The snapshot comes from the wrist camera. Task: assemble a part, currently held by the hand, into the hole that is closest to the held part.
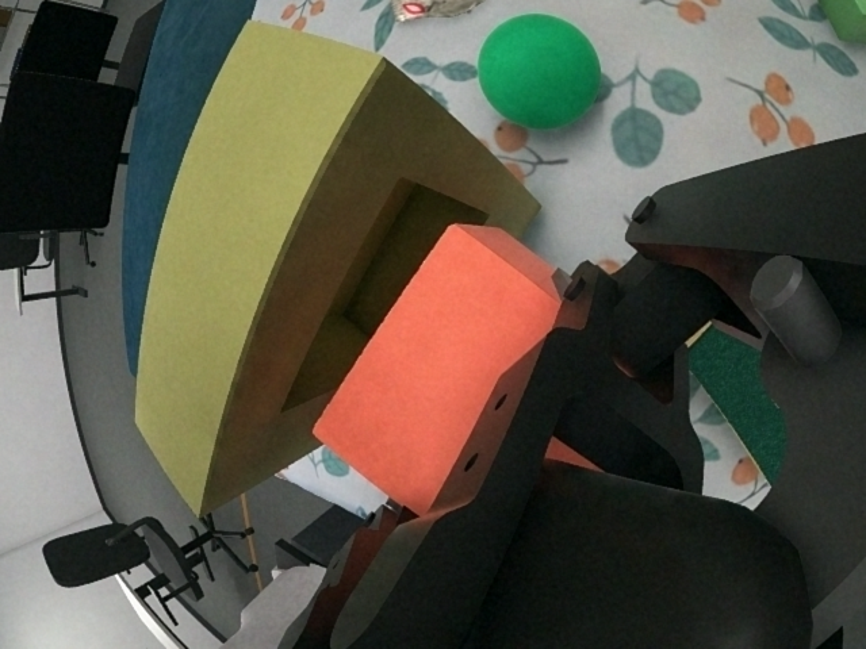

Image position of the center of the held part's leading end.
(415, 315)

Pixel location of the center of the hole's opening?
(396, 300)

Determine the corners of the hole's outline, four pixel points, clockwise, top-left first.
(400, 176), (490, 214), (395, 360), (279, 414)

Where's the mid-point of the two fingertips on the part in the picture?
(508, 381)

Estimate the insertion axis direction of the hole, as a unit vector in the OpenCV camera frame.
[-0.75, -0.61, 0.24]

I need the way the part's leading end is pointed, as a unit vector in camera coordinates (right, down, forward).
[-0.77, -0.63, 0.10]

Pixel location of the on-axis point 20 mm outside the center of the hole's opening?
(445, 340)

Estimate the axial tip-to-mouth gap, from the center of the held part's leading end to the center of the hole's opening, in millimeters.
6.5 mm

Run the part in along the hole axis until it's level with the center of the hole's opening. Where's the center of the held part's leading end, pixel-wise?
(400, 303)

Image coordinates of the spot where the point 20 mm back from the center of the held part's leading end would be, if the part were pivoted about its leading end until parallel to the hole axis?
(464, 354)

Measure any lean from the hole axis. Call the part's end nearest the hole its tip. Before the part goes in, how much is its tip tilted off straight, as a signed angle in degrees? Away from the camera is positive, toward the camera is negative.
-8°

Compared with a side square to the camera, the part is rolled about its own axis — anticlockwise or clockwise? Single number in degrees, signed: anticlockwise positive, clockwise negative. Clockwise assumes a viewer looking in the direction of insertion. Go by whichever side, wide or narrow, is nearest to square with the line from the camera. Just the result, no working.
23

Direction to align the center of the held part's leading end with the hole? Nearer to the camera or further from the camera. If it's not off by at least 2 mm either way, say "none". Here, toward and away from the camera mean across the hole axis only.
Nearer

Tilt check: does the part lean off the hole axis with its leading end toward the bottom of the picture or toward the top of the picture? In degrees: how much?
0 degrees
